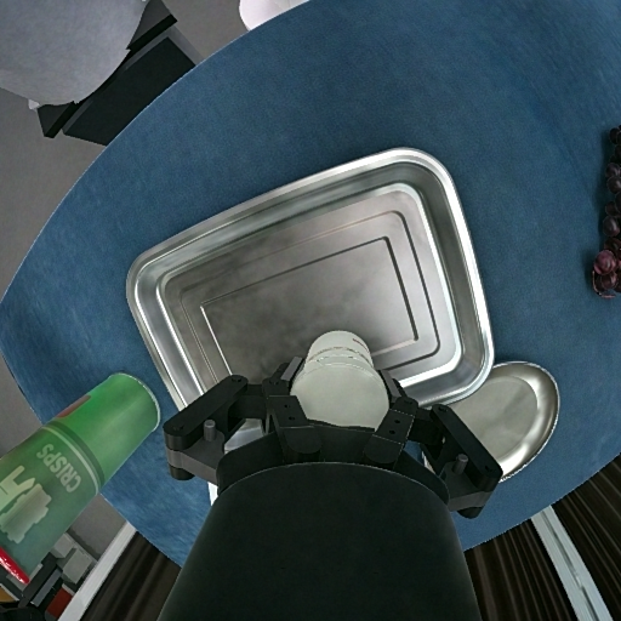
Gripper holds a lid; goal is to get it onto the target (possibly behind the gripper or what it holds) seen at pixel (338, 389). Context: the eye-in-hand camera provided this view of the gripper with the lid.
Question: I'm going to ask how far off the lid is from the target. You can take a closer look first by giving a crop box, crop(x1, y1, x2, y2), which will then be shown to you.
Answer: crop(260, 270, 430, 440)
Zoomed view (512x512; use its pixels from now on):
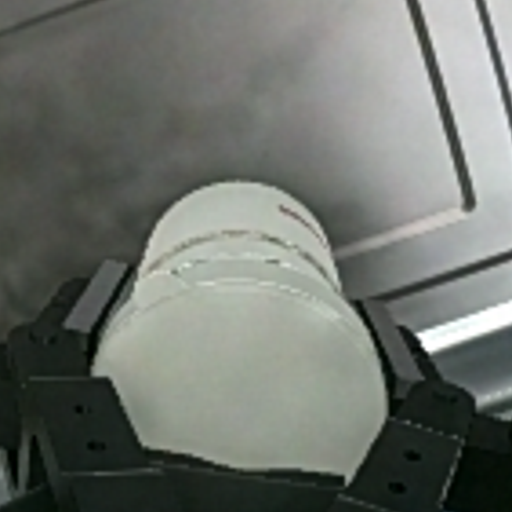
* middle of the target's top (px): [235, 358]
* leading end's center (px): [236, 392]
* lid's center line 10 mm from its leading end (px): [235, 421]
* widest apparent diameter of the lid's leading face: 288 px
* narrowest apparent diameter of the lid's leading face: 249 px
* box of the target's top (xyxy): [123, 253, 348, 452]
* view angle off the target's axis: 28°
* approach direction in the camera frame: [0.09, -0.24, 0.97]
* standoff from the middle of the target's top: 16.9 mm
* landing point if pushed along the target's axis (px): [237, 349]
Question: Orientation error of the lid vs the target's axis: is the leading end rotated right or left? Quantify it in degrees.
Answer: 0°
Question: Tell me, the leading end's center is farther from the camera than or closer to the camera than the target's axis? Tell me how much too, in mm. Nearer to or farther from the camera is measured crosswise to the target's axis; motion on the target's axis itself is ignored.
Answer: closer, 2.0 mm
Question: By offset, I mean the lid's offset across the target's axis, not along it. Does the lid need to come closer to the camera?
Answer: No.
